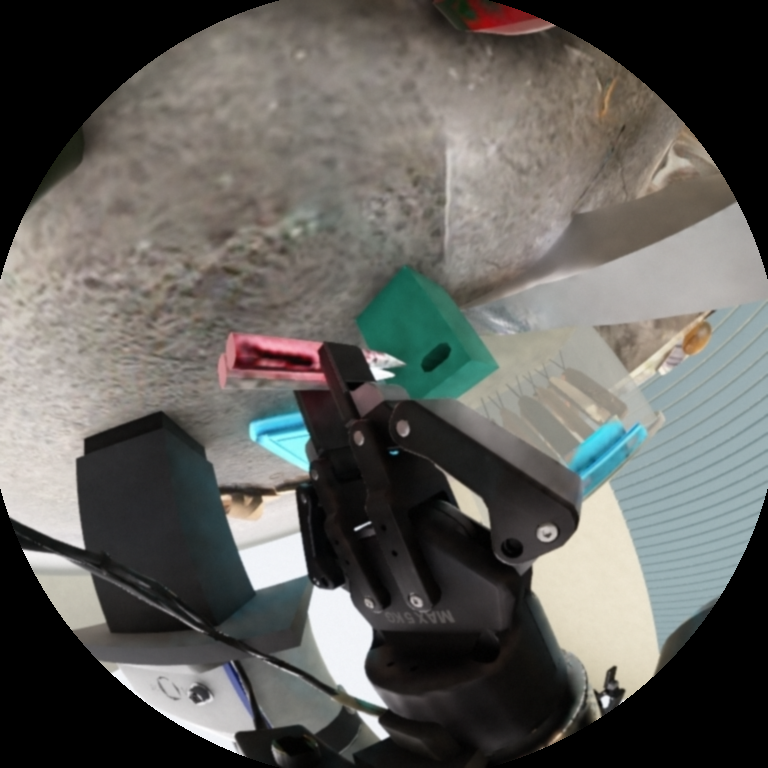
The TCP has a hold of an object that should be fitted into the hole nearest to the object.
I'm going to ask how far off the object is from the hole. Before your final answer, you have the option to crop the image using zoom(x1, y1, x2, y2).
zoom(290, 290, 480, 480)
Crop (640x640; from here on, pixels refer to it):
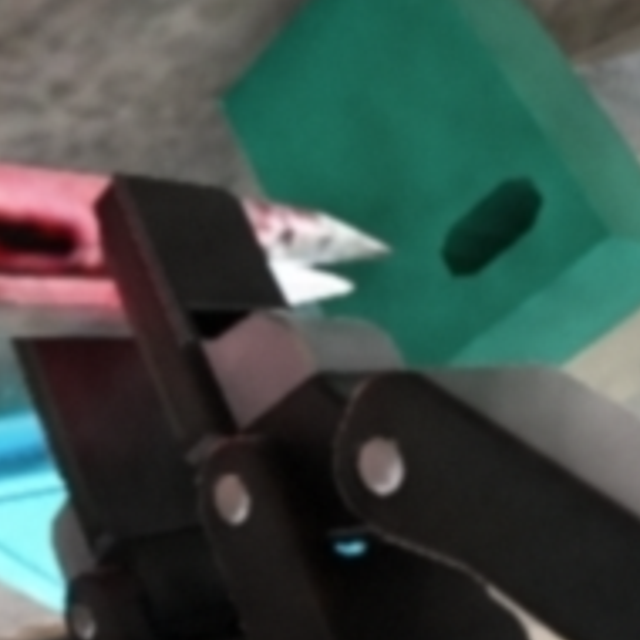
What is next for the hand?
Move the object 10.5 mm toward the top of the picture and 21.7 mm nearer to the camera. Then slide it straight in.
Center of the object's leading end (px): (371, 269)
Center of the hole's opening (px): (490, 227)
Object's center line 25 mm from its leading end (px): (278, 261)
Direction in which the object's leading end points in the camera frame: [0.65, 0.01, 0.76]
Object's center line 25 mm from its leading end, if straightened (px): (277, 260)
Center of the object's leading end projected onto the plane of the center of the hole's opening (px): (382, 270)
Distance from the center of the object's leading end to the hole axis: 24.1 mm
